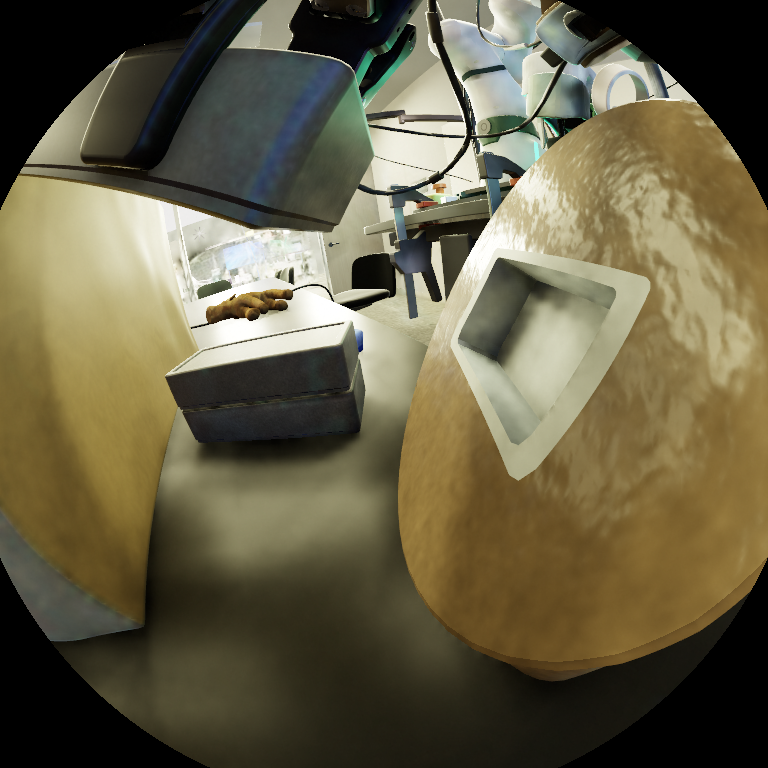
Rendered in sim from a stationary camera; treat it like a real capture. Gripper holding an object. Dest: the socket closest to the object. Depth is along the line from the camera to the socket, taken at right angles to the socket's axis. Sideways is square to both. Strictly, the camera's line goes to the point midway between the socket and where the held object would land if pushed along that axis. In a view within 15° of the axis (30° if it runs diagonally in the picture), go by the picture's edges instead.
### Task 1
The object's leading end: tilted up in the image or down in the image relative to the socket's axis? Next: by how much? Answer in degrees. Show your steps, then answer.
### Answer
Leading end at [341, 175]
30 mm back along its center line: [229, 144]
If it were straight, that would be at [225, 151]
The difference has a component of 8.2 px up in the image
At about 4.03 px/mm, that's 8.2 / 4.03 = 2.0 mm
Its tail end leans asin(2.0 / 30) = 4° that way, so its leading end points down in the image
Answer: Down, 4°
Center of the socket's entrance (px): [508, 323]
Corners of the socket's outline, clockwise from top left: [497, 256], [620, 289], [516, 454], [455, 340]
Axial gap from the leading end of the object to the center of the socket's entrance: 45.6 mm
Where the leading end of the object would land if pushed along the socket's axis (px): [530, 262]
